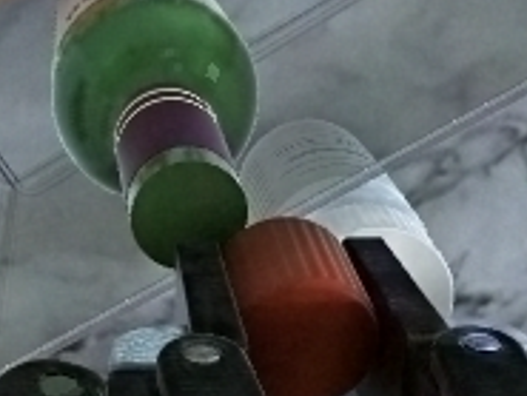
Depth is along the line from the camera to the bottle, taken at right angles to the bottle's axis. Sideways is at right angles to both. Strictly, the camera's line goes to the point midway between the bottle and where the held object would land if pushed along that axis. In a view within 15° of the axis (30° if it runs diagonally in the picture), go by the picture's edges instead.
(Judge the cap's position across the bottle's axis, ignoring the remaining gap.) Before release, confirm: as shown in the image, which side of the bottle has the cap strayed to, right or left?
Right

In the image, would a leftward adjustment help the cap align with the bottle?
Yes

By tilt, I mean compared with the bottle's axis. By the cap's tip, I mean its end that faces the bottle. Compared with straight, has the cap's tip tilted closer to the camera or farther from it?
Closer to the camera.

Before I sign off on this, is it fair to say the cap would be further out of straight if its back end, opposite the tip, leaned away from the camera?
Yes

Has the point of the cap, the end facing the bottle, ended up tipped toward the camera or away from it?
Toward the camera

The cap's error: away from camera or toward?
Away from the camera.

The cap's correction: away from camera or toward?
Toward the camera.

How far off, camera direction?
12.9 mm too far from the camera.
